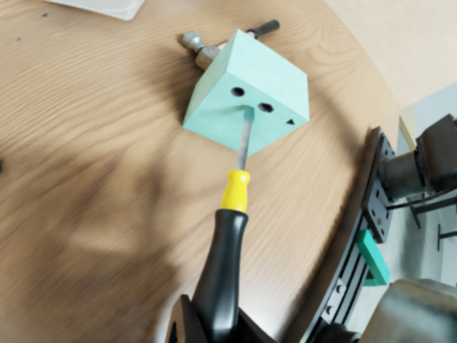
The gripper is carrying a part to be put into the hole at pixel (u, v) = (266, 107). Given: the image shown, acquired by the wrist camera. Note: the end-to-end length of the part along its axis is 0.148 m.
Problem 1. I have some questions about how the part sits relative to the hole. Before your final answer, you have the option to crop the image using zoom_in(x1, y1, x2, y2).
zoom_in(200, 60, 300, 160)
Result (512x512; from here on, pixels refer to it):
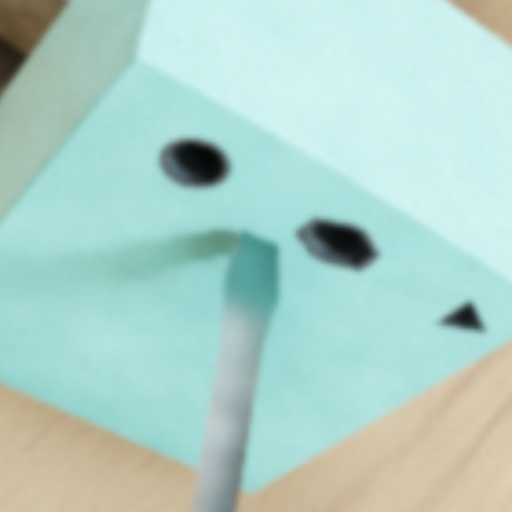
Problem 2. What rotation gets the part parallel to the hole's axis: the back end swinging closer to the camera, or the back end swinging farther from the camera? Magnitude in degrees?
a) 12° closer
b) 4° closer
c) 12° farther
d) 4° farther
b
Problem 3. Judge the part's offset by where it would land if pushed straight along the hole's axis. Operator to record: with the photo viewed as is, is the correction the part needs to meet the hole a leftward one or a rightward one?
Rightward
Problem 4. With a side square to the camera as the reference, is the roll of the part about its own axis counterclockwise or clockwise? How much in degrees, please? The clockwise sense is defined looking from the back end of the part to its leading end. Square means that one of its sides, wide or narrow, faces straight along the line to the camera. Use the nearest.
clockwise, 23°
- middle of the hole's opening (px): (338, 244)
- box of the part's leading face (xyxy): [237, 228, 280, 249]
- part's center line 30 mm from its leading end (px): (222, 449)
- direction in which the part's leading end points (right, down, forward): [0.18, -0.92, 0.35]
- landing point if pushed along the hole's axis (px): (260, 232)
